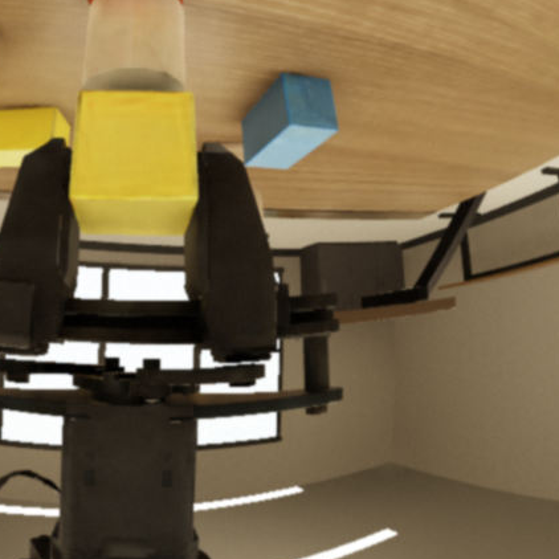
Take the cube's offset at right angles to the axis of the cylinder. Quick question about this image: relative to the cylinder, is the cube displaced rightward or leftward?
It's displaced rightward.

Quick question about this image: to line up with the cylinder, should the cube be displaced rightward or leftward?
It should be displaced leftward.

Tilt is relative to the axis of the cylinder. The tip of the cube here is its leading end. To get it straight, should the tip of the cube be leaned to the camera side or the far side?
Lean it 6° to the camera side.

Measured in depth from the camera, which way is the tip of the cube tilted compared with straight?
Away from the camera

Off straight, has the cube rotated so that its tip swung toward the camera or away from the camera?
Away from the camera
